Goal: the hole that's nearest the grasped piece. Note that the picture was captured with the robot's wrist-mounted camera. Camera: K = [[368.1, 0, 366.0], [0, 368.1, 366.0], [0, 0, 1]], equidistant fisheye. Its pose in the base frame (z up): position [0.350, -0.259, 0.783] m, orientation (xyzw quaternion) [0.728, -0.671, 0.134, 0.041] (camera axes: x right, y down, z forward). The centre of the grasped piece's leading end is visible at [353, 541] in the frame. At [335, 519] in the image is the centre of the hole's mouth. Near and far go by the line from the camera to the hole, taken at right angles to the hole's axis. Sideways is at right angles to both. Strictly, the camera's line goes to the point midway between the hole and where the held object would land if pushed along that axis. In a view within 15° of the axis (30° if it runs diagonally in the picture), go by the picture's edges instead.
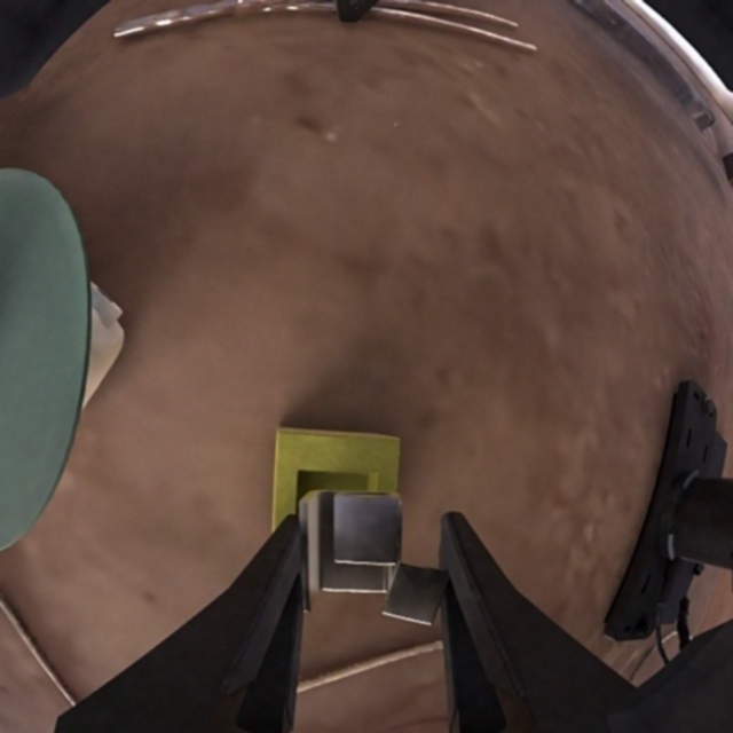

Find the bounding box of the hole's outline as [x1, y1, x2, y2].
[293, 469, 378, 563]
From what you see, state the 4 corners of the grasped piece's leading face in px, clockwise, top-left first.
[313, 489], [395, 491], [393, 589], [314, 586]
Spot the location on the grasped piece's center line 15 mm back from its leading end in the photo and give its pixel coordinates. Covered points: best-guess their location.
[350, 558]
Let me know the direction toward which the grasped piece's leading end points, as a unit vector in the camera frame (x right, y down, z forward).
[0.02, 0.17, 0.98]
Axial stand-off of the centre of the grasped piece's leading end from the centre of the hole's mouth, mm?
13.7 mm
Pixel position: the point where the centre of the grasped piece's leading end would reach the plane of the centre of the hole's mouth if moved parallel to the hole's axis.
[345, 528]
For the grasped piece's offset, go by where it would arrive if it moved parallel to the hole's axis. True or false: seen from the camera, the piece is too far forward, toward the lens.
False
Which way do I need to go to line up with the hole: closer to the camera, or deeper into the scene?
Closer to the camera.
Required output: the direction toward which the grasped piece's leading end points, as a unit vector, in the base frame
[-0.03, -0.27, -0.96]
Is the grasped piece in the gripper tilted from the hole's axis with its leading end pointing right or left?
right
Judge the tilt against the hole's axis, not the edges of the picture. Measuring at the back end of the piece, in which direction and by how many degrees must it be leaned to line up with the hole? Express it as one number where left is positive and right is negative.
-12°
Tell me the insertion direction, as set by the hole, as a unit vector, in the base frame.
[0.00, 0.00, -1.00]
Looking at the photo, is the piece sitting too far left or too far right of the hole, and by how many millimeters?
Too far right, 1.0 mm
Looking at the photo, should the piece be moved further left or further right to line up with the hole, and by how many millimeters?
Further left, 1.0 mm
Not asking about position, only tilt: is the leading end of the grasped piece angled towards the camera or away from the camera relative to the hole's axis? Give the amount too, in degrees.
10° away
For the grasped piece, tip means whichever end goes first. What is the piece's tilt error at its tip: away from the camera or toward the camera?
The tip is off by 10° away from the camera.
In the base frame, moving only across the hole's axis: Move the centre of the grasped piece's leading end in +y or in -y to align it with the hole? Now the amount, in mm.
3.3 mm +y
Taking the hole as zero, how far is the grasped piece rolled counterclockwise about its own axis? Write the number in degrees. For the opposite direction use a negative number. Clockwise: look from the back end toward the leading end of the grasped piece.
3
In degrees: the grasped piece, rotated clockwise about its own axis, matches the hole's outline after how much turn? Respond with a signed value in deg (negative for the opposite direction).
3
